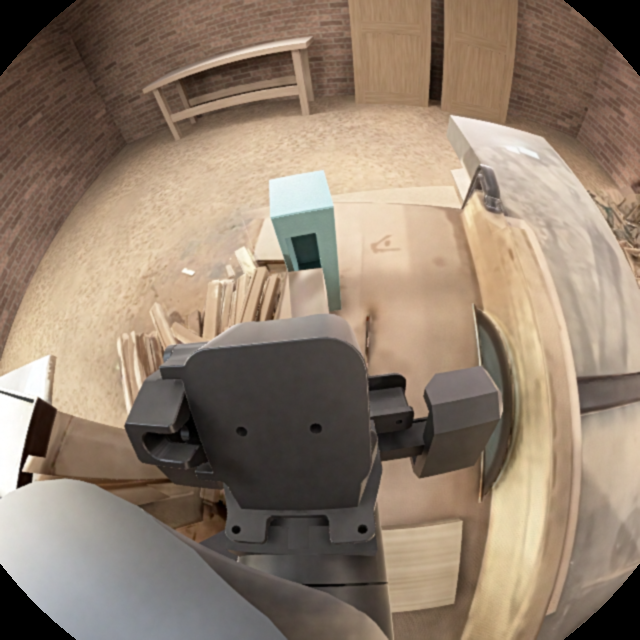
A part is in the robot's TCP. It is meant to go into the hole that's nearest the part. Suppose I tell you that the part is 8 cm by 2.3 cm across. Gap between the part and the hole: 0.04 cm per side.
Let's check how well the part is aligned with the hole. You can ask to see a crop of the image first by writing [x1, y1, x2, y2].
[210, 190, 380, 360]
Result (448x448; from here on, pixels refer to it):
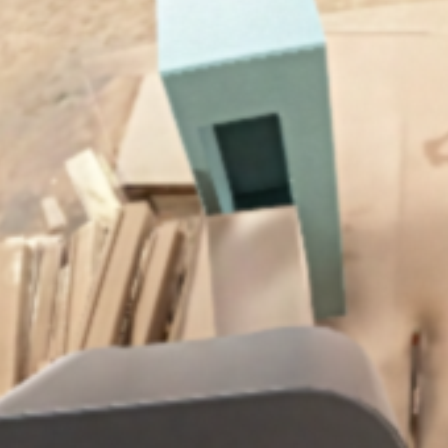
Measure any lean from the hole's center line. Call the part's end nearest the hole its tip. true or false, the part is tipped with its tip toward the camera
true
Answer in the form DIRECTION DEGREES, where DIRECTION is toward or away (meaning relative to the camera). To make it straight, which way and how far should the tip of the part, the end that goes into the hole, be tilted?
away 20
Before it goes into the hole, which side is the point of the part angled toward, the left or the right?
It's angled toward the right.
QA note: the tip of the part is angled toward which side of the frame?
Right
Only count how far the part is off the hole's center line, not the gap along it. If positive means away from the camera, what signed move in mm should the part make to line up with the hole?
+5.2 mm
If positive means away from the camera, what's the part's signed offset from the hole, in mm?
-5.2 mm
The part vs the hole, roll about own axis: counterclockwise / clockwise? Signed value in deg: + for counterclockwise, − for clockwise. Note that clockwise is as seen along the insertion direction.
0
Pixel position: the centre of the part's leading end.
(265, 248)
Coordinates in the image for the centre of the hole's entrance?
(257, 204)
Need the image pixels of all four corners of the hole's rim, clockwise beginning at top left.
(196, 127), (279, 112), (303, 263), (241, 274)
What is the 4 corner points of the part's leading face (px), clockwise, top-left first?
(205, 216), (295, 205), (307, 272), (244, 279)
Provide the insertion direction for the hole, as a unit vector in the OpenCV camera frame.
[-0.14, -0.88, 0.45]
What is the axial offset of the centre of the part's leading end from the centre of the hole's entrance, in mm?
21.7 mm
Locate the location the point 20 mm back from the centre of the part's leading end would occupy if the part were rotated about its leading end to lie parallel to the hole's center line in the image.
(273, 305)
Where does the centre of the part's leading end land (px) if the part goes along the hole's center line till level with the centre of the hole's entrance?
(257, 194)
